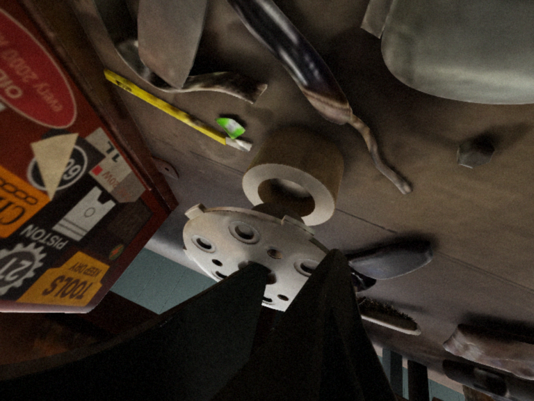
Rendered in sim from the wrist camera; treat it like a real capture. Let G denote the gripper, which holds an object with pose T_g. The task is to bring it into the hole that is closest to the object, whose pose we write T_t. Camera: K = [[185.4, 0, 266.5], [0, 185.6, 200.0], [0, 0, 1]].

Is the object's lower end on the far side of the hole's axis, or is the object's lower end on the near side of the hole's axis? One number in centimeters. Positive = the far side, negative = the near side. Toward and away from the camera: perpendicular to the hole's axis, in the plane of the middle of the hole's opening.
-0.1

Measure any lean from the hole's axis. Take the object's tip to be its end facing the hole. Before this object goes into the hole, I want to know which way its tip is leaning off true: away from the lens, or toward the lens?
Away from the lens

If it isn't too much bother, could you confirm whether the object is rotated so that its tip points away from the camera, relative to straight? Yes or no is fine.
Yes

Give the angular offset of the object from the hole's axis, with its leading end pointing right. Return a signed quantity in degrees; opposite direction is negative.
0

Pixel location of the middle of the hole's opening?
(285, 199)

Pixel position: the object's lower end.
(276, 225)

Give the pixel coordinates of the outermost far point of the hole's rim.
(279, 213)

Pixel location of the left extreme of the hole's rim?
(257, 188)

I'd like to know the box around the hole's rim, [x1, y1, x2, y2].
[257, 178, 314, 217]

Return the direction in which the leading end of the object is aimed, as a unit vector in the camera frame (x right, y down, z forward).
[0.33, -0.63, 0.70]

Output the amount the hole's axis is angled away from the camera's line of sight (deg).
56

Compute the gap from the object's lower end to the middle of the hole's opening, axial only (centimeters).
2.6

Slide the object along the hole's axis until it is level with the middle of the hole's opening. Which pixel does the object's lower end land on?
(286, 199)

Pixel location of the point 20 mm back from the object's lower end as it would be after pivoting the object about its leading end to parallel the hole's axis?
(267, 247)

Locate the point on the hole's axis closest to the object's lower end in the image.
(274, 225)

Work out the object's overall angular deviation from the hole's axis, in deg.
13
